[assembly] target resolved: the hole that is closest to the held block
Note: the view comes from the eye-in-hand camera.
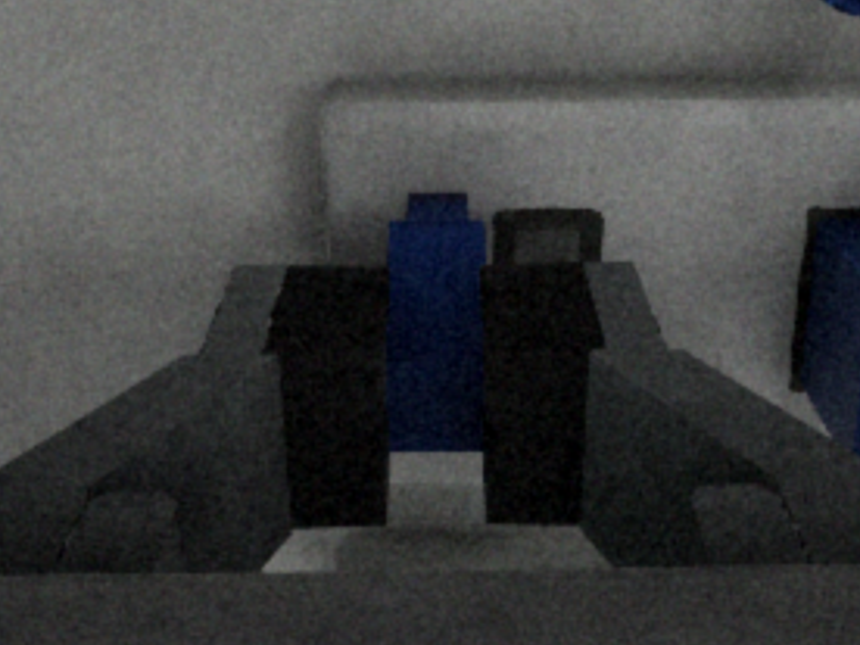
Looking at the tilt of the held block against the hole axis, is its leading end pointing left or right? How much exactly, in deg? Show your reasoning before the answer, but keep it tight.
Leading end at (437, 265)
20 mm back along its center line: (435, 367)
If it were straight, that would be at (431, 364)
The difference has a component of 4.1 px right
At about 10.45 px/mm, that's 4.1 / 10.45 = 0.4 mm
Its back end leans asin(0.4 / 20) = 1° that way, so its leading end points left
Answer: left, 1°
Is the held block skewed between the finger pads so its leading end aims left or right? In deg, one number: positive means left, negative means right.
0
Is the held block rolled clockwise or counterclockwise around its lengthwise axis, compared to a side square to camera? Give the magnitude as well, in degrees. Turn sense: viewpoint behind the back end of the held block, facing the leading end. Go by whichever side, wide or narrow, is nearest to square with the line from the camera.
counterclockwise, 1°
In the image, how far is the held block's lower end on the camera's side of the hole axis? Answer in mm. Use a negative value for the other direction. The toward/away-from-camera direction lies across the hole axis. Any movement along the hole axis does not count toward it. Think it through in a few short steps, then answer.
Leading end at (437, 265), hole at (546, 304)
Gap along the axis ≈ 0.5 mm
Pushed straight in, it lands at (437, 263)
Its miss has a component of 45.8 px towards the camera
Scale that way ≈ 7.69 px/mm
Offset = 45.8 / 7.69 = 6.0 mm
Answer: 6.0
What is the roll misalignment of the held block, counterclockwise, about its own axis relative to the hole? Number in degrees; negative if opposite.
-1
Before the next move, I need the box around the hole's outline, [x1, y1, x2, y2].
[513, 228, 581, 376]
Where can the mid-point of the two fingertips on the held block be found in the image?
(435, 318)
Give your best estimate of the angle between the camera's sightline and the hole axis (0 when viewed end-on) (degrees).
30°
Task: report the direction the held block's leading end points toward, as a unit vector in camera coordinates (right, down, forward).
[-0.01, -0.35, 0.94]
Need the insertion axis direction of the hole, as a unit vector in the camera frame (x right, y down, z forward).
[0.01, -0.33, 0.94]
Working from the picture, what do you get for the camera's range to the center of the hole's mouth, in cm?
11.9 cm
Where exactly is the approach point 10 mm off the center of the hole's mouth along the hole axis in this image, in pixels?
(553, 352)
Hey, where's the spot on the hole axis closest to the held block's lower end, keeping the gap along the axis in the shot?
(546, 307)
